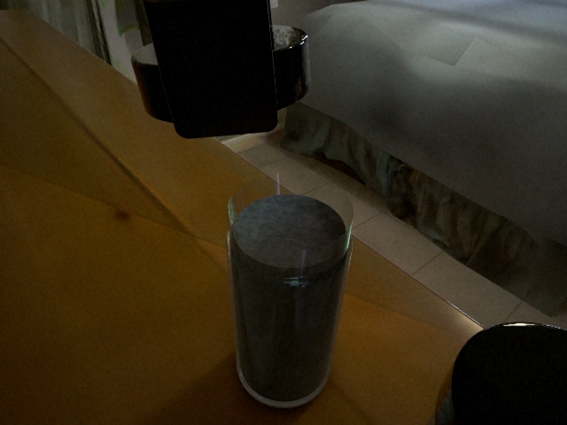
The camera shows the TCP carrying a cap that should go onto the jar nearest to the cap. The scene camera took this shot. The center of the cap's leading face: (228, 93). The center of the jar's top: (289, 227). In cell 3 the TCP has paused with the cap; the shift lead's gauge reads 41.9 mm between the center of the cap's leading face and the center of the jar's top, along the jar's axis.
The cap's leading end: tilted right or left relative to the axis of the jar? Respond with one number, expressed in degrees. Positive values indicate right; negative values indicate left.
7
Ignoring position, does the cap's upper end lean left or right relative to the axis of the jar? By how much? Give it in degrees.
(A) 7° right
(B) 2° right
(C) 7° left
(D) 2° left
C
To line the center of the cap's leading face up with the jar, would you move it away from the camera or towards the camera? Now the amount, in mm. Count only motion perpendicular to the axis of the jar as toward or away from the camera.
7.2 mm towards
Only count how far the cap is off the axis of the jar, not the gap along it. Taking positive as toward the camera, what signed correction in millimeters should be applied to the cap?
+7.2 mm
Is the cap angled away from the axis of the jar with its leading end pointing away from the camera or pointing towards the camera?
Towards
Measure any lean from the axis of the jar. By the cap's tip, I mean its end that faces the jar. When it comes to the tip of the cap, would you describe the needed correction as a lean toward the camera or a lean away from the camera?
Away
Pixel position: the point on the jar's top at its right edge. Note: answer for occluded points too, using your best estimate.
(345, 226)
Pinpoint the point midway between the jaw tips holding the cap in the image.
(236, 95)
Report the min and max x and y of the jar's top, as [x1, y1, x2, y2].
[233, 194, 345, 267]
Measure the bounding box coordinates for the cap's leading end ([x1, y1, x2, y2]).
[145, 69, 311, 125]
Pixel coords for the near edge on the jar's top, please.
(293, 268)
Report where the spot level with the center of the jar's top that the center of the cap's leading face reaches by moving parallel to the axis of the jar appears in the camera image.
(236, 213)
